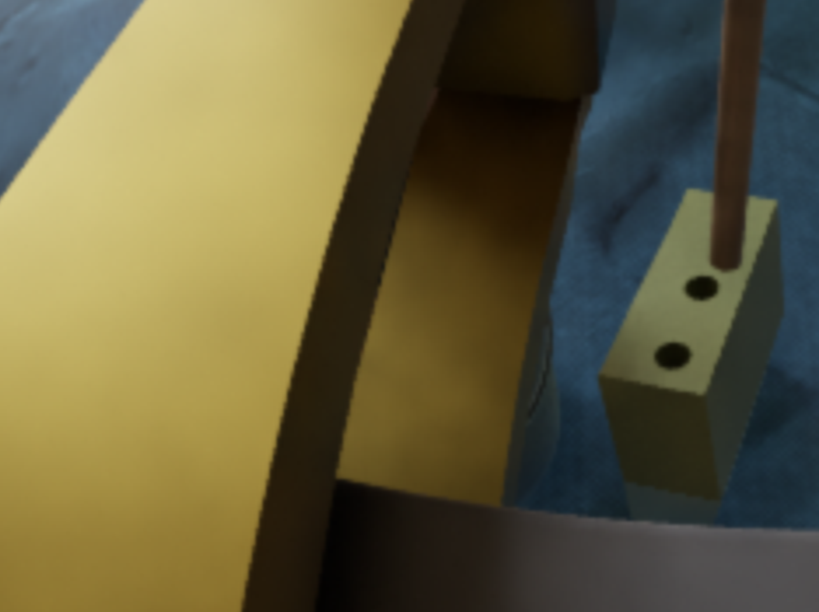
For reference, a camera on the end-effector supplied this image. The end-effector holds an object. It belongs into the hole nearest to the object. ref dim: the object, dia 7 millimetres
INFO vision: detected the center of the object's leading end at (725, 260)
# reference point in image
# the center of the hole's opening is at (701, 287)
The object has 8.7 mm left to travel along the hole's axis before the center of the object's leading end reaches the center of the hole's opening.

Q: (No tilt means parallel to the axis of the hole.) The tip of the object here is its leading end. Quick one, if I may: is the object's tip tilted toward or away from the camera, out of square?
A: Away

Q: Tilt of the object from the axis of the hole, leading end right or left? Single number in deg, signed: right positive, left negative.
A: -5

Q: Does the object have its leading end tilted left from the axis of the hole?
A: Yes

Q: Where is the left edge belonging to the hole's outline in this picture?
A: (683, 289)

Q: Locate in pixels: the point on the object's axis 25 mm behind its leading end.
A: (731, 185)

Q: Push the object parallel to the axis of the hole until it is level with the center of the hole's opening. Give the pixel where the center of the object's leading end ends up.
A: (728, 289)

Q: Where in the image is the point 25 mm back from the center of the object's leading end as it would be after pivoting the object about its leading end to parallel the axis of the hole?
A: (716, 167)
